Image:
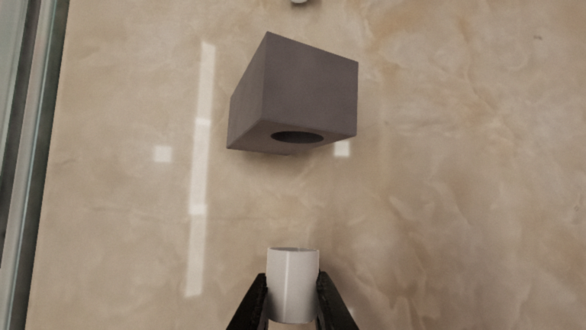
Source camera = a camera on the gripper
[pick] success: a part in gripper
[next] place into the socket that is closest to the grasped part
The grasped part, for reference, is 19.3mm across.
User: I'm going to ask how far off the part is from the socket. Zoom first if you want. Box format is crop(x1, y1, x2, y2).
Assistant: crop(150, 20, 440, 310)
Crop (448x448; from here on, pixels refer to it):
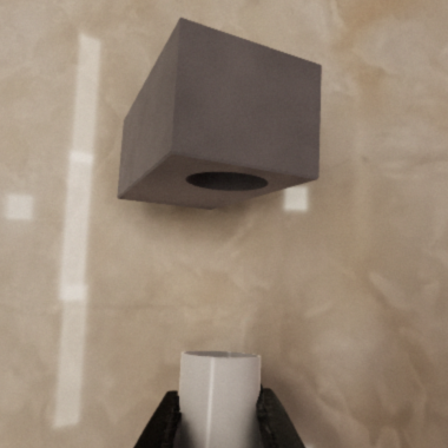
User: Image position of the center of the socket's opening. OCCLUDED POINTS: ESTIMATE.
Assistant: [226, 182]
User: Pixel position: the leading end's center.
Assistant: [221, 354]
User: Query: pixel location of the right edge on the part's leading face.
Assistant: [260, 355]
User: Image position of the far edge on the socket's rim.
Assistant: [226, 190]
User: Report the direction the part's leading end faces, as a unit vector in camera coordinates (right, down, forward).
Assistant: [0.04, -0.96, 0.26]
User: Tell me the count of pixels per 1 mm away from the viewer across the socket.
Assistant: 0.9
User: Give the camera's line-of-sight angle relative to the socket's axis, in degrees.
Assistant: 77°
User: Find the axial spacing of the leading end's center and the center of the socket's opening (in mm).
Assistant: 42.5 mm
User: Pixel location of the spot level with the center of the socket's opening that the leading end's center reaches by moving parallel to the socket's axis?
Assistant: [229, 183]
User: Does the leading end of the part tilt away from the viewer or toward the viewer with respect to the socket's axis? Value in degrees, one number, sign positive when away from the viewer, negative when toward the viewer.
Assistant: 9
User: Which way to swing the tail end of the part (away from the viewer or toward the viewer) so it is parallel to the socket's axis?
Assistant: away
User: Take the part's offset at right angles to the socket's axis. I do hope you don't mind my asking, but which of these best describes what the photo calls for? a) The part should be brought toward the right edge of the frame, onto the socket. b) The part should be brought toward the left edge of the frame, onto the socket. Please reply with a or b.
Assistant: b
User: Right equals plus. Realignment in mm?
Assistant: -0.7 mm
